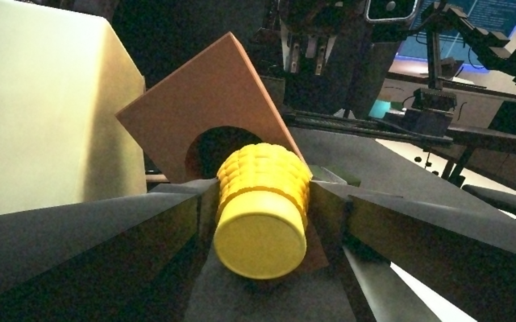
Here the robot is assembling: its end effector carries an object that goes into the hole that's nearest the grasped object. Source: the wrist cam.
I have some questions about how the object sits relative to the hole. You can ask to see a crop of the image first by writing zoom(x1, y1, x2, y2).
zoom(110, 72, 360, 322)
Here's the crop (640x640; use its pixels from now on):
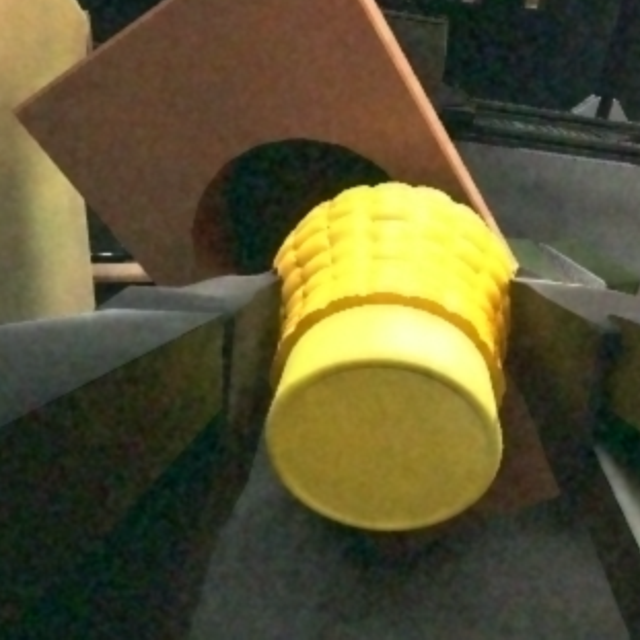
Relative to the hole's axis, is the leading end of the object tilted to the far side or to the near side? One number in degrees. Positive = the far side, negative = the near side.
-1
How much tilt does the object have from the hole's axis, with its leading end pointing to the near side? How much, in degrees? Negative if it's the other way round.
1
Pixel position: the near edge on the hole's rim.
(324, 141)
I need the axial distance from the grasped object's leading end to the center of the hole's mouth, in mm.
5 mm
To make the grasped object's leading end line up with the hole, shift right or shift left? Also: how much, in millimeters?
left, 16 mm
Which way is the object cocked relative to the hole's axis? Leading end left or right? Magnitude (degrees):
right, 1°
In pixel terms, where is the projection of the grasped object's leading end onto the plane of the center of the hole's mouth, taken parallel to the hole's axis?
(393, 271)
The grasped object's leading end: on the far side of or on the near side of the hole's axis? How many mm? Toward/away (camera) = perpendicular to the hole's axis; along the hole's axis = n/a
0 mm
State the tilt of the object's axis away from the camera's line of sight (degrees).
30°
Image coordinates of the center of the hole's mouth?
(306, 252)
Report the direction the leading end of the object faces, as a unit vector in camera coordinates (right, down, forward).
[0.06, -0.40, 0.91]
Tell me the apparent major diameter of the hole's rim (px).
231 px
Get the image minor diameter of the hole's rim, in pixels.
205 px
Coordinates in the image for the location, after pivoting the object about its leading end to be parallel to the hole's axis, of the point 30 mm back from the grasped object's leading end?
(389, 408)
